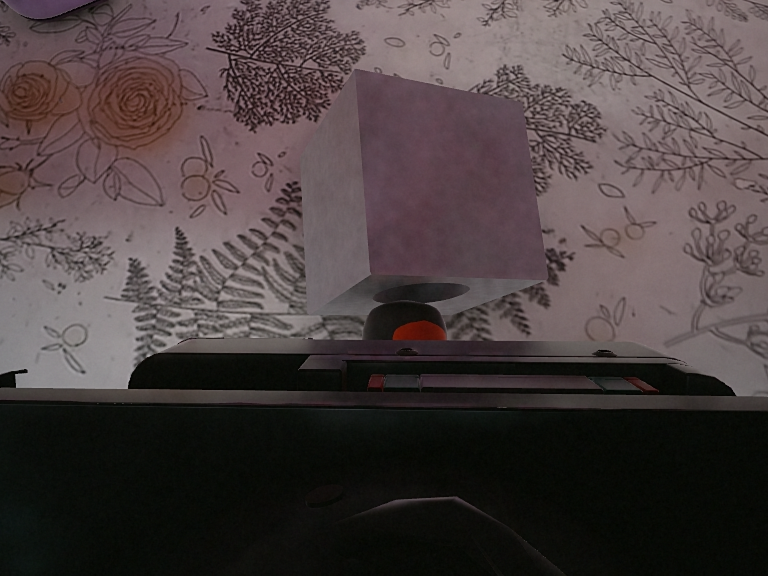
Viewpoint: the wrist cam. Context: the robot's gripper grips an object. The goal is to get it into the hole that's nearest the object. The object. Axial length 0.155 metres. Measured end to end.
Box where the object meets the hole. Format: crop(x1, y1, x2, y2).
crop(270, 200, 500, 430)
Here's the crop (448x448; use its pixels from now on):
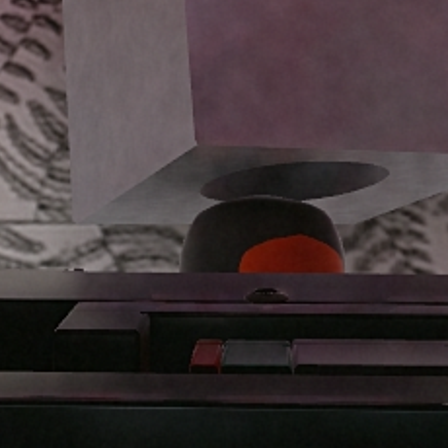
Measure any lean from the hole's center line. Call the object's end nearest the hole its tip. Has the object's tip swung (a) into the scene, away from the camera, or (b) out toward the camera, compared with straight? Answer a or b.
a
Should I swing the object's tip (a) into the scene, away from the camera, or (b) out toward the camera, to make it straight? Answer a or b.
b
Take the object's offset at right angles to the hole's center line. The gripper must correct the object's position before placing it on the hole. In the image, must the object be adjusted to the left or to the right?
To the right
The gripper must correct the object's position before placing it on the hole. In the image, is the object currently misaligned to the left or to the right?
To the left
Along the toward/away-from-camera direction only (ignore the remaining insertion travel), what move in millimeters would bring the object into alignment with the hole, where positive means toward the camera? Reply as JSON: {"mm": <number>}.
{"mm": -2.7}
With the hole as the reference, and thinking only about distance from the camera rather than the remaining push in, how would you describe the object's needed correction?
Further from the camera
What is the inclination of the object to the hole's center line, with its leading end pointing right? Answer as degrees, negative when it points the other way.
4.2
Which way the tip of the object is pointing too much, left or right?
It points too much to the right.
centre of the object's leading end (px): x=260, y=200
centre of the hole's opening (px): x=293, y=183
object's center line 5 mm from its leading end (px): x=261, y=236
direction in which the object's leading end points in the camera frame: [0.00, -0.97, 0.25]
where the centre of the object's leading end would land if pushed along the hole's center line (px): x=259, y=182
